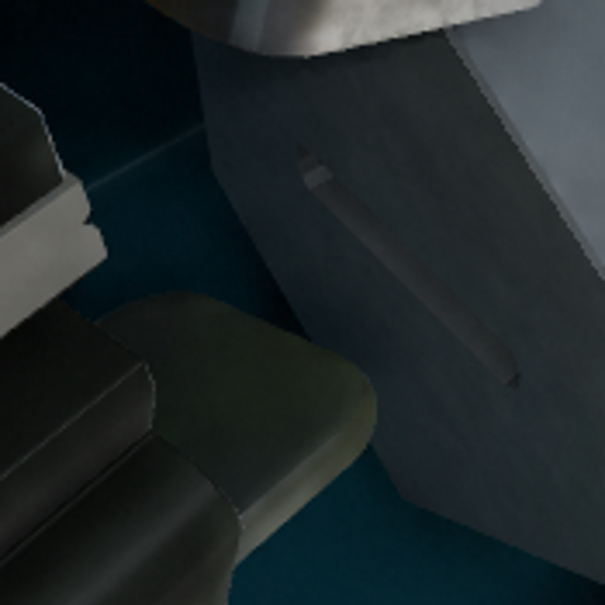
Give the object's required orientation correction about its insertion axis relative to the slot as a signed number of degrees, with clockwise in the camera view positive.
22°

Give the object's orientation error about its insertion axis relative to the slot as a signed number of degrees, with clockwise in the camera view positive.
-22°

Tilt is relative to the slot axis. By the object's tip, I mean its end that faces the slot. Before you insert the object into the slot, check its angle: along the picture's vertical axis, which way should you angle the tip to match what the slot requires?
Down

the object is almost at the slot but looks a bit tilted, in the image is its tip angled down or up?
its tip is angled up.

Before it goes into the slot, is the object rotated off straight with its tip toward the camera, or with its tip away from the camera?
It's rotated with its tip away from the camera.

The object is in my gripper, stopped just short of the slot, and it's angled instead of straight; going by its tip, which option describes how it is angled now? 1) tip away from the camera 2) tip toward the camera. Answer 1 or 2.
1

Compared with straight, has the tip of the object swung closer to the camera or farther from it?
farther
